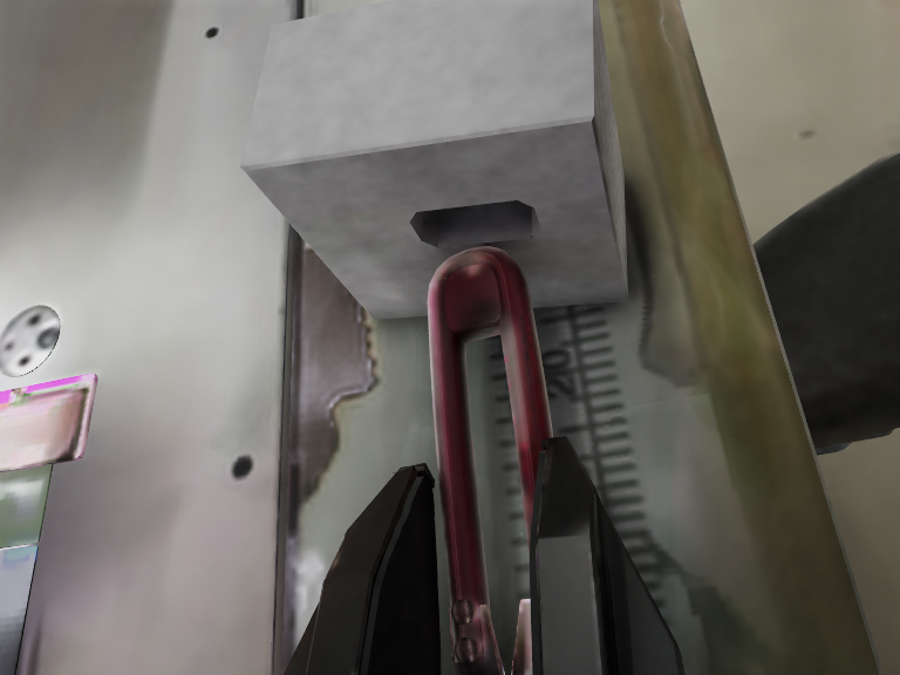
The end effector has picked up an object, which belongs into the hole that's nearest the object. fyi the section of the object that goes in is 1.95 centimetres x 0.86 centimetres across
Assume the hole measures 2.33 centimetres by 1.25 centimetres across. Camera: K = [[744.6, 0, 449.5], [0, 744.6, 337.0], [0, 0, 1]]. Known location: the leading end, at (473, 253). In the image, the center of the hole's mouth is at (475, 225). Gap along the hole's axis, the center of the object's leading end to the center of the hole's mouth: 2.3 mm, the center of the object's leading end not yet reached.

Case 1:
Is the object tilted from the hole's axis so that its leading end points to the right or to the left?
left
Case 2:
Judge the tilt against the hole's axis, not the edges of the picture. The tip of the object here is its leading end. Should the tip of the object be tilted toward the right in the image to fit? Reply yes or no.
yes
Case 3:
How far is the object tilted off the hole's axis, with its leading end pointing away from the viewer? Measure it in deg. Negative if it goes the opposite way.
-3
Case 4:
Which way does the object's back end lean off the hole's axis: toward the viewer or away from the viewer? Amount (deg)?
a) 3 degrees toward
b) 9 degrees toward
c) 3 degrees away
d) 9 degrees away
c
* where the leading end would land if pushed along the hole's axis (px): (474, 243)
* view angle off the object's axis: 63 degrees
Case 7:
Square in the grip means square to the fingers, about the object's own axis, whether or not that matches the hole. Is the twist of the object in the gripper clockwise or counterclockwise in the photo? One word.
counterclockwise
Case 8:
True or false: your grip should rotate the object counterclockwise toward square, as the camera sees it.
False
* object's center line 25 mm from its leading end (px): (486, 378)
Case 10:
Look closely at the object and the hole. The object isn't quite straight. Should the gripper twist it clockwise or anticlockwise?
clockwise
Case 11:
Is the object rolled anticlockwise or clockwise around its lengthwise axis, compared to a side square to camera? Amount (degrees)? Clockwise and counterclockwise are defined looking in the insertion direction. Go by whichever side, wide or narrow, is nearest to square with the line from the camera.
19 degrees anticlockwise
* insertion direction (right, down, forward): [0.07, -0.91, 0.41]
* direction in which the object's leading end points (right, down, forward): [-0.08, -0.93, 0.36]
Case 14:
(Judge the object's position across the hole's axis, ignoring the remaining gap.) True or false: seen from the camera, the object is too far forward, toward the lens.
False
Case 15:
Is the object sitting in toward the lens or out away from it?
out
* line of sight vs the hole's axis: 57 degrees
